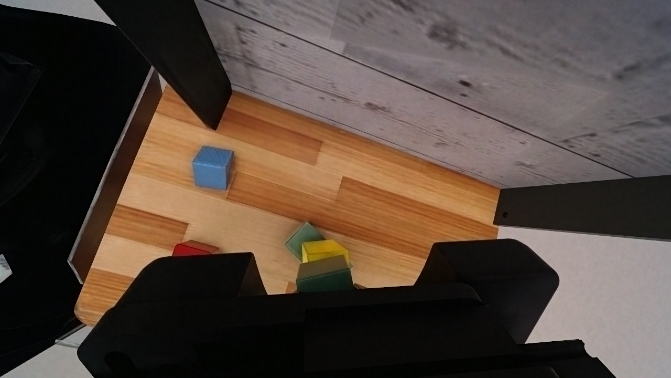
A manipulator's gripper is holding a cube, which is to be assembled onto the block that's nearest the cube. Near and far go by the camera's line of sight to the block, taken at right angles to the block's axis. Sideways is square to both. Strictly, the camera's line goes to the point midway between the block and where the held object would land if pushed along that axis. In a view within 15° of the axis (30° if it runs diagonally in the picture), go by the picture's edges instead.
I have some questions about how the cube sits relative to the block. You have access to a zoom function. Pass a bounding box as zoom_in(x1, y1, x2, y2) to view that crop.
zoom_in(270, 220, 370, 320)
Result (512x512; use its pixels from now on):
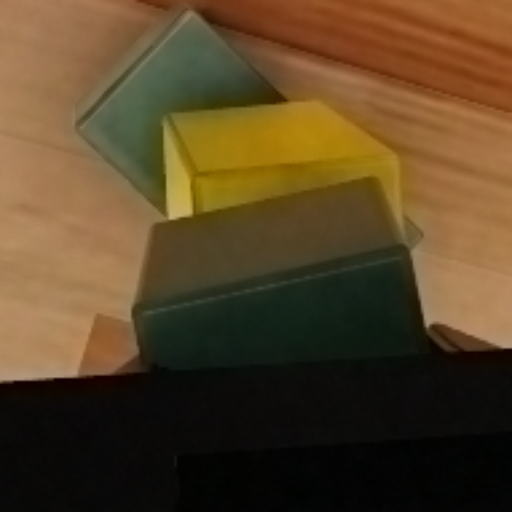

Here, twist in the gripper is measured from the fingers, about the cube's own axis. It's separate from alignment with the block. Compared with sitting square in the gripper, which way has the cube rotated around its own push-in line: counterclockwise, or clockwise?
It has rotated counterclockwise, by 9 degrees.

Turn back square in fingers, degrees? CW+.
+9°

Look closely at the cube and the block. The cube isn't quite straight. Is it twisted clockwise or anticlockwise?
anticlockwise

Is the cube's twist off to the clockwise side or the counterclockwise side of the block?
counterclockwise

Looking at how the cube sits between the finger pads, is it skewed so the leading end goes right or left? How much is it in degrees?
0°

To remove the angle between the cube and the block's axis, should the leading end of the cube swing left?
Yes

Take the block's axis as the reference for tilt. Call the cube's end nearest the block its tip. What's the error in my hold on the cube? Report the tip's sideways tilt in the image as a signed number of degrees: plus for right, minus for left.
8°

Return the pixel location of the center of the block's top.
(304, 272)

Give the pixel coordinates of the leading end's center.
(286, 310)

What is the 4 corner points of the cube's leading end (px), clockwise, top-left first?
(145, 222), (379, 171), (424, 397), (192, 452)

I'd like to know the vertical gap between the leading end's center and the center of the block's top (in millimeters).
12 mm

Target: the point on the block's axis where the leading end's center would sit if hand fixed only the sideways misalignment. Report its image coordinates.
(319, 296)

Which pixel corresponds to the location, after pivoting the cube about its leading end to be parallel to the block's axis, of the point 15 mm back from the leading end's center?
(306, 348)

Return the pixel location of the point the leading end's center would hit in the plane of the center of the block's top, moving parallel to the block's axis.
(273, 286)
